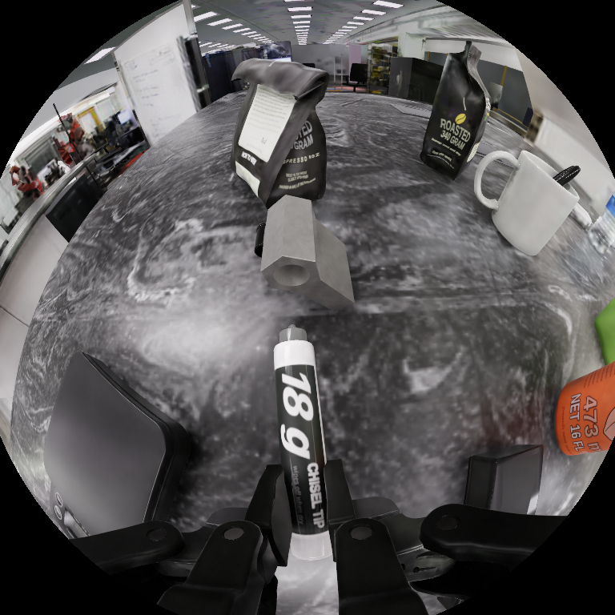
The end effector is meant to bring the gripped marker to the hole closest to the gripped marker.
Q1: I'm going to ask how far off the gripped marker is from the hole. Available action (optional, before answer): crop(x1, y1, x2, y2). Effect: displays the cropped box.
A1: crop(160, 190, 430, 460)
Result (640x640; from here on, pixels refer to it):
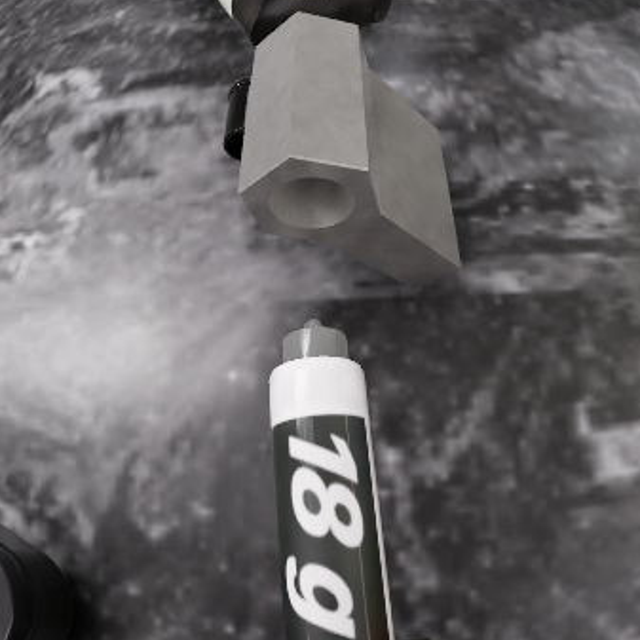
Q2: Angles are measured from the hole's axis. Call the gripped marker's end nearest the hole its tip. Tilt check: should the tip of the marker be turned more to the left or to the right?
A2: right
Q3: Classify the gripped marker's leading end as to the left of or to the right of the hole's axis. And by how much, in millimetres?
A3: 0 mm
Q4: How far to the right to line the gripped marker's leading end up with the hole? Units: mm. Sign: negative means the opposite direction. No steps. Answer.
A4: 0
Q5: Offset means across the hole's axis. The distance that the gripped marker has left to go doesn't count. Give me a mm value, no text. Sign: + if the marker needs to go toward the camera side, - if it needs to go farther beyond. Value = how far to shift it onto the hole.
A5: 2
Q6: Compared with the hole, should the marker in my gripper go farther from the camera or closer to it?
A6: It should go closer to the camera.
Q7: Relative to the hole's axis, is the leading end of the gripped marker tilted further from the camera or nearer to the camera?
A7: Further
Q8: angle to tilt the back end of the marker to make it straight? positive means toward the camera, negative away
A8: -2°
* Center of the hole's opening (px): (311, 204)
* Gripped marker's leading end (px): (312, 320)
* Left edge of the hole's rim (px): (269, 204)
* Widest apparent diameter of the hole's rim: 85 px
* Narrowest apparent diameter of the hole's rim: 51 px
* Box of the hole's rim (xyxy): [269, 177, 354, 228]
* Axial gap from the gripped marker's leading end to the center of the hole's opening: 27 mm
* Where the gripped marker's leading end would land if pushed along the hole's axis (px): (312, 209)
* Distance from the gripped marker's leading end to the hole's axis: 2 mm
